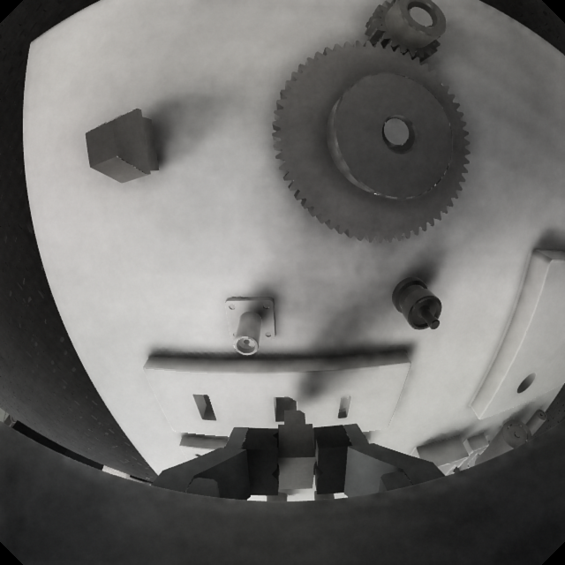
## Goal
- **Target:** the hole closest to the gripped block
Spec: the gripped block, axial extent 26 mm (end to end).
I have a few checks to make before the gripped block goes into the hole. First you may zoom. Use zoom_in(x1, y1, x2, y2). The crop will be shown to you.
zoom_in(230, 350, 380, 500)
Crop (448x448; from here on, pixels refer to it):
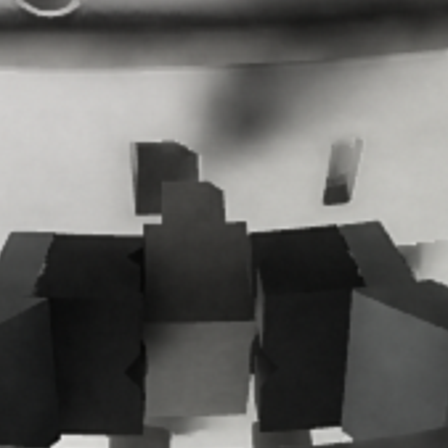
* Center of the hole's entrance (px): (166, 181)
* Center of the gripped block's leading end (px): (192, 223)
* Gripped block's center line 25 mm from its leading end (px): (196, 368)
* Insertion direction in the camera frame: [0.00, -0.41, 0.91]
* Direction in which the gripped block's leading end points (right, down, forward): [0.01, -0.26, 0.97]
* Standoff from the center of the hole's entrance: 11 mm
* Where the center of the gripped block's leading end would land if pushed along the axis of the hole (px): (190, 164)
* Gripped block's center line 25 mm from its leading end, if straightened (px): (198, 383)
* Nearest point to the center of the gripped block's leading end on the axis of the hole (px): (166, 239)
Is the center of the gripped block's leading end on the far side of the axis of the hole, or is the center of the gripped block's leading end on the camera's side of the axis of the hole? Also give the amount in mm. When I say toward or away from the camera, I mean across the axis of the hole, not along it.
Camera's side, 4 mm
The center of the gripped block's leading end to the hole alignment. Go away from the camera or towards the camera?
Away
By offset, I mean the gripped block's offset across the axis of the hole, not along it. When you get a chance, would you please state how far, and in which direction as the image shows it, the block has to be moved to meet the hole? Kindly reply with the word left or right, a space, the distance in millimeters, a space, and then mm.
left 4 mm
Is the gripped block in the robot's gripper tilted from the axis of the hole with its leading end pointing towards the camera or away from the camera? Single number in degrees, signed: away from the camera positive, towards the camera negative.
+9
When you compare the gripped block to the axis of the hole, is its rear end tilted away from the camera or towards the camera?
Towards
